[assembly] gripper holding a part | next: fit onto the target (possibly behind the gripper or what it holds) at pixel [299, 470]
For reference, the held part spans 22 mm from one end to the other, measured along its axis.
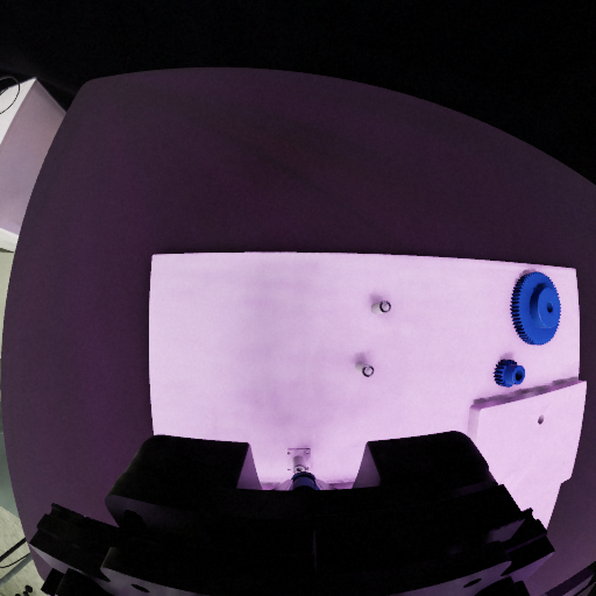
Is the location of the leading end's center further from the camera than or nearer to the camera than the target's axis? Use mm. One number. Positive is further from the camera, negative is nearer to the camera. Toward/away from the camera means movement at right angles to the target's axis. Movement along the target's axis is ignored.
-6.4
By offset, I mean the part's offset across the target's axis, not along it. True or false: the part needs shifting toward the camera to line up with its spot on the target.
False
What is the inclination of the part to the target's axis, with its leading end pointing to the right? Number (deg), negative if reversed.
4
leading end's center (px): (303, 481)
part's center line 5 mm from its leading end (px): (303, 486)
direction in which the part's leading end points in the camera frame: [0.01, 0.06, 1.00]
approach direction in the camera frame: [-0.05, 0.10, 0.99]
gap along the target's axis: 26.4 mm
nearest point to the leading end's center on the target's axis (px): (302, 491)
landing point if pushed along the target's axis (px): (300, 461)
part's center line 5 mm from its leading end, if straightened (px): (304, 486)
